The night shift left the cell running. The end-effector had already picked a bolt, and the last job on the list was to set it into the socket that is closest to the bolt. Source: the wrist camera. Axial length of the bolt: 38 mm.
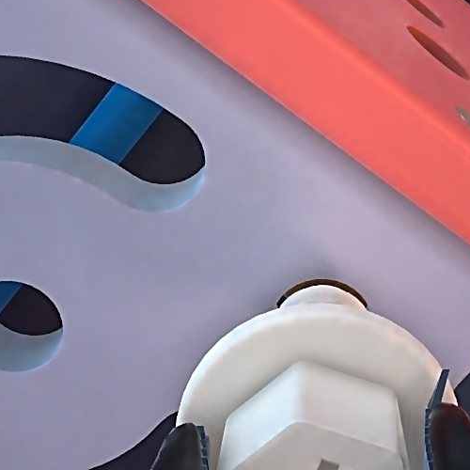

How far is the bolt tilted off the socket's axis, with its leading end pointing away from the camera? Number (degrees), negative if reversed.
4
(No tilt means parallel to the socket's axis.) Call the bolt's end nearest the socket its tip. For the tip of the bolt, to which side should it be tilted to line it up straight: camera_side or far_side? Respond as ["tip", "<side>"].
["tip", "camera_side"]
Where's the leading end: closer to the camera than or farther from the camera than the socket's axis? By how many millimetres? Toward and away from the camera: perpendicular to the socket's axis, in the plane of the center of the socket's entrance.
Closer, 4 mm
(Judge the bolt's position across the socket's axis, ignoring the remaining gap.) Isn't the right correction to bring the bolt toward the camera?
No
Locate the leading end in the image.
(320, 323)
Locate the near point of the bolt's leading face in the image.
(321, 281)
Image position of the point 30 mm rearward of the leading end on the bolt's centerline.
(314, 465)
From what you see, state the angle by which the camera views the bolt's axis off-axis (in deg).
29°
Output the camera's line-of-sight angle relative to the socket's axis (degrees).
34°
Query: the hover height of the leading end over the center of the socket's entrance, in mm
5 mm
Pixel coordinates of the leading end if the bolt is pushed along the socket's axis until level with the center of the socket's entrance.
(320, 301)
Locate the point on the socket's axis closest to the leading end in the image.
(321, 347)
